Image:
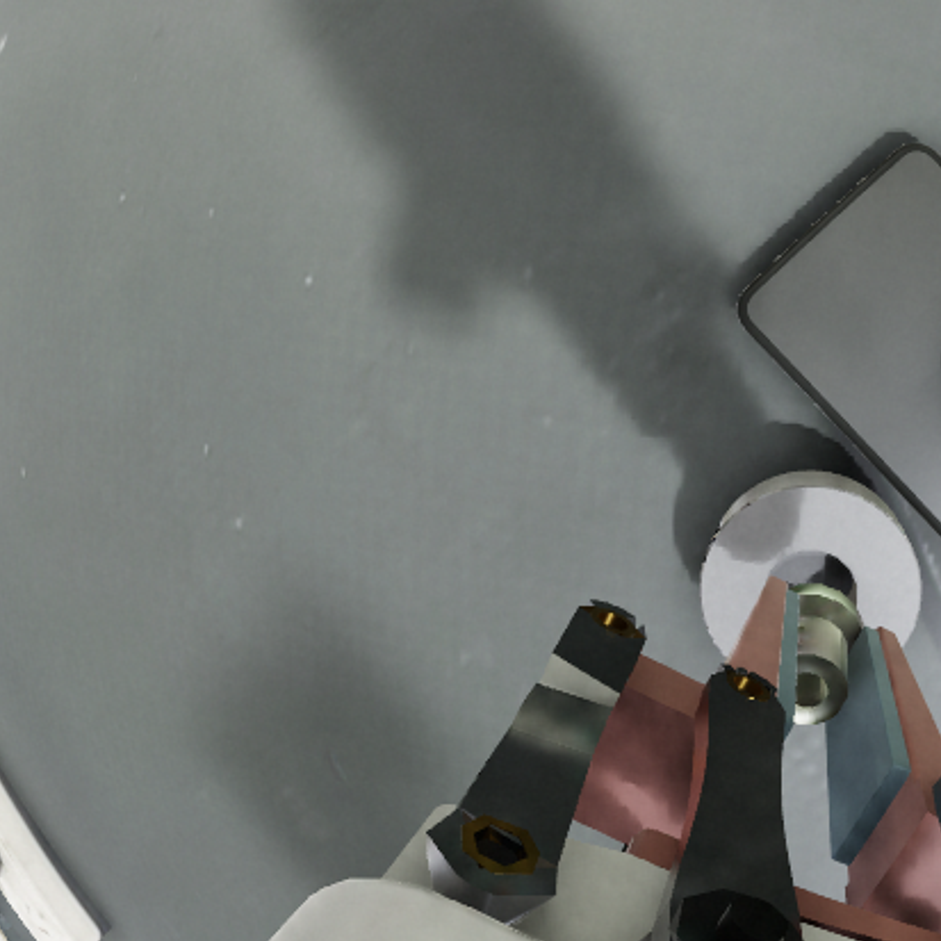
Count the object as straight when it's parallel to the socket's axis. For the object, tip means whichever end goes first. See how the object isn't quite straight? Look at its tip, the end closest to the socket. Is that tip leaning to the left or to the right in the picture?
Right

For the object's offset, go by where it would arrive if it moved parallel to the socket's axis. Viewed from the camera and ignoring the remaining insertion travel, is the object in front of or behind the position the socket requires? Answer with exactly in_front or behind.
in_front

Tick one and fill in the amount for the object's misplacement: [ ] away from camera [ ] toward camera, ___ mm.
Toward camera, 2 mm

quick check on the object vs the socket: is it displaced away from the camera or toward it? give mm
toward the camera, 2 mm

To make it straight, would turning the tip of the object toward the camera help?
No

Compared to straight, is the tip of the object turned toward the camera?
Yes
